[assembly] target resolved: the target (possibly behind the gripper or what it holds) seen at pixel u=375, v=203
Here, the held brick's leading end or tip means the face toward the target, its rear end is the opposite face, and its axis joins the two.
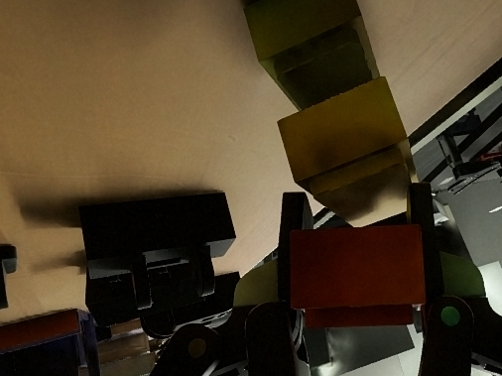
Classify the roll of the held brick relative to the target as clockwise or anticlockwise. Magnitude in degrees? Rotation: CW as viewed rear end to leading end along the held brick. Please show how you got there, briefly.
Across its leading end, its midline runs from (308, 250) to (409, 246)
Matched to the target, that would run from (311, 252) to (409, 244)
So it's rolled about 11° clockwise
Final answer: 11° clockwise
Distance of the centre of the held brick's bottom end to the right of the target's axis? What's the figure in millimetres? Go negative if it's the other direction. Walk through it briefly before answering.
Leading end at (358, 248), target at (375, 203)
Gap along the axis ≈ 13.2 mm
Pushed straight on, it lands at (346, 210)
Its miss has a component of 29.9 px to the left
Scale that way ≈ 3.05 px/mm
Offset = 29.9 / 3.05 = 9.8 mm
Final answer: -9.8
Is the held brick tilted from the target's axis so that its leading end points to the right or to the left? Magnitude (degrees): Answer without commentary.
15° right
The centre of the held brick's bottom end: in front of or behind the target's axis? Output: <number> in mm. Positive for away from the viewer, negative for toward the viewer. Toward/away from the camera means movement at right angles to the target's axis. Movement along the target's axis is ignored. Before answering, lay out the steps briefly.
Leading end at (358, 248), target at (375, 203)
Gap along the axis ≈ 13.2 mm
Pushed straight on, it lands at (346, 210)
Its miss has a component of 2.0 px toward the viewer
Scale that way ≈ 0.76 px/mm
Offset = 2.0 / 0.76 = 2.6 mm
Final answer: -2.6
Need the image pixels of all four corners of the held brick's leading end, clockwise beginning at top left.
(289, 229), (420, 223), (401, 260), (320, 263)
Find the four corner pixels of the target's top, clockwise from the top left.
(309, 198), (406, 161), (420, 206), (355, 229)
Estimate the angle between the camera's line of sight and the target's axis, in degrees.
76
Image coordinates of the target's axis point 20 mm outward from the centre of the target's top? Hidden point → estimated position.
(394, 260)
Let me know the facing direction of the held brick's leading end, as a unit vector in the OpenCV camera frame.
[-0.03, -0.97, 0.22]
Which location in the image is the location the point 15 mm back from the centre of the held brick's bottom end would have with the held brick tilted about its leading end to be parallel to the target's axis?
(373, 294)
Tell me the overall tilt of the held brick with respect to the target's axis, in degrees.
15
